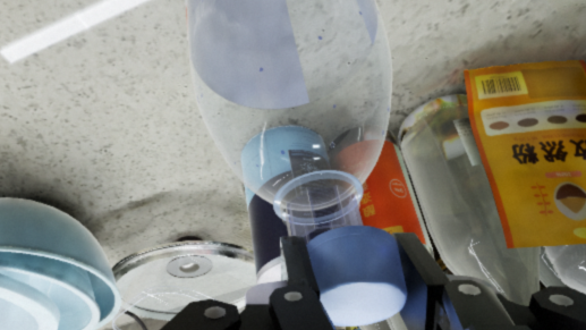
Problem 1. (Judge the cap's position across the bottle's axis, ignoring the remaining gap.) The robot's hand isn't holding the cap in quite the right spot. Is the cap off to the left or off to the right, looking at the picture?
It's off to the right.
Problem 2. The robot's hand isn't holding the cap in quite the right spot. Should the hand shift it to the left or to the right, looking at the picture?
It should shift it to the left.
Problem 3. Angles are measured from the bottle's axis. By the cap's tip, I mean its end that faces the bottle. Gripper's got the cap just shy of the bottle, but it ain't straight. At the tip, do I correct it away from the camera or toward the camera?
Toward
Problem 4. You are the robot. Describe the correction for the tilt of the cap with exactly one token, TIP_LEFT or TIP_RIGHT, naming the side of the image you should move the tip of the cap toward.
TIP_LEFT
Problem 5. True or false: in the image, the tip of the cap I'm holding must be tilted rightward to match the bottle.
False
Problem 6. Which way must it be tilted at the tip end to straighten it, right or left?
left
